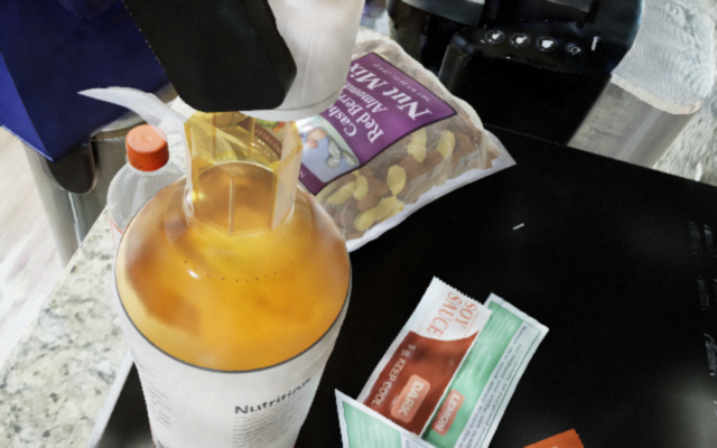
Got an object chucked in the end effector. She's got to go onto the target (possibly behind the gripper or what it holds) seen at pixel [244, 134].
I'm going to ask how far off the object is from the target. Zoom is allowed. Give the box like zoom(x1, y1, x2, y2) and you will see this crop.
zoom(110, 10, 430, 330)
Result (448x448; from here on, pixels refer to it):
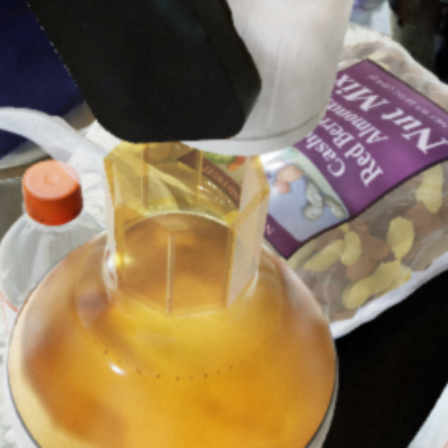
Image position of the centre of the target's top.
(187, 174)
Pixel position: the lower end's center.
(229, 76)
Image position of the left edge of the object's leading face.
(122, 62)
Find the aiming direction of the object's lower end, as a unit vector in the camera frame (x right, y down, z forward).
[-0.20, 0.54, 0.82]
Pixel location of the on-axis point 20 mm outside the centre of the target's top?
(193, 73)
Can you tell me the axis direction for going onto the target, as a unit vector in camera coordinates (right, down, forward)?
[-0.17, 0.58, 0.80]
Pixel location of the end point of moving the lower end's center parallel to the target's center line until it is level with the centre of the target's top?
(223, 142)
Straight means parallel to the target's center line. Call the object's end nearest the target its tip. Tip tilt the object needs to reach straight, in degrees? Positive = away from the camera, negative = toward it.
-2.5°
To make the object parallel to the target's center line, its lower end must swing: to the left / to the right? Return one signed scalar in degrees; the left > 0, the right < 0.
-1.2
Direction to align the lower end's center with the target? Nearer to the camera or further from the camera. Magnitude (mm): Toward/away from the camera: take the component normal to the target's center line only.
Nearer, 7.4 mm
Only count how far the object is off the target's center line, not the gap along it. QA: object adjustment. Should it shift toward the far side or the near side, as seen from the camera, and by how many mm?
Near side, 7.4 mm
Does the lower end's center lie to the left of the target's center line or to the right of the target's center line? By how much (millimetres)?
Right, 5.0 mm
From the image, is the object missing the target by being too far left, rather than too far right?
No
